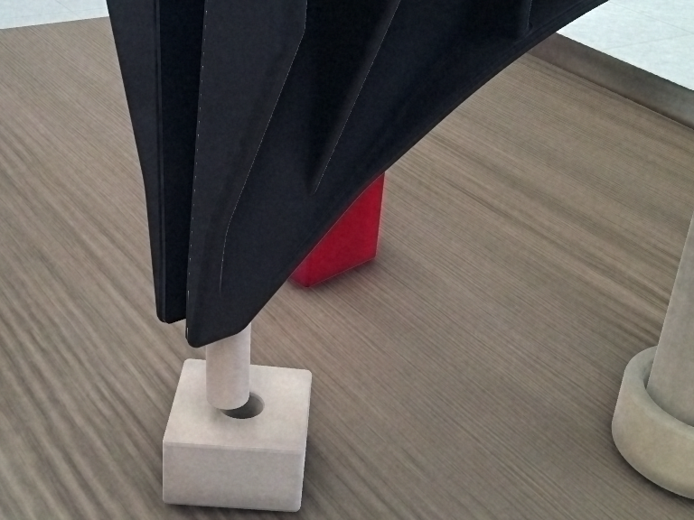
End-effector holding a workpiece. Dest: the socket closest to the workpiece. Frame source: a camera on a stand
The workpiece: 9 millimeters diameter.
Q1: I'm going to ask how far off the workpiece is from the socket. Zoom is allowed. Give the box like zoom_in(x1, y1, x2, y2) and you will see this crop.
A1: zoom_in(120, 320, 290, 490)
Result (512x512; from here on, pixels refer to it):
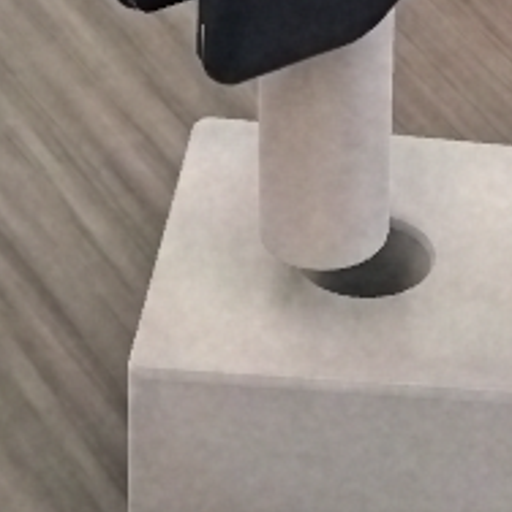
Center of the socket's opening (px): (365, 251)
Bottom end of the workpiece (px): (323, 232)
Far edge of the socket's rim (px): (366, 211)
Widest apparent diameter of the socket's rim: 135 px
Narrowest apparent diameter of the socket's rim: 81 px
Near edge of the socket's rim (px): (364, 293)
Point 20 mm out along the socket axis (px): (376, 14)
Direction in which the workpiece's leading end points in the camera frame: [-0.06, 0.86, 0.50]

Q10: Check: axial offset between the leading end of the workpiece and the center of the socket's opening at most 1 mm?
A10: No
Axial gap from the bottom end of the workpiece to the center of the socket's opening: 3.5 mm
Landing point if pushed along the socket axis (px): (322, 273)
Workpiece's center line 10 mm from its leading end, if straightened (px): (327, 114)

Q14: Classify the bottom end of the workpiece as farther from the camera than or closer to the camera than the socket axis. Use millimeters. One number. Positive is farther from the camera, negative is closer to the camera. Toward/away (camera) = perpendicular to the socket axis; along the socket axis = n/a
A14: -2.7

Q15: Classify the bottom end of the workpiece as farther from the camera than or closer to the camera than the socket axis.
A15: Closer

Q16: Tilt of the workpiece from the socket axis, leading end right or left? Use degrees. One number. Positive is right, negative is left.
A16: 1.2

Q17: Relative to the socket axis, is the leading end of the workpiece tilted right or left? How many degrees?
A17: Right, 1.2°
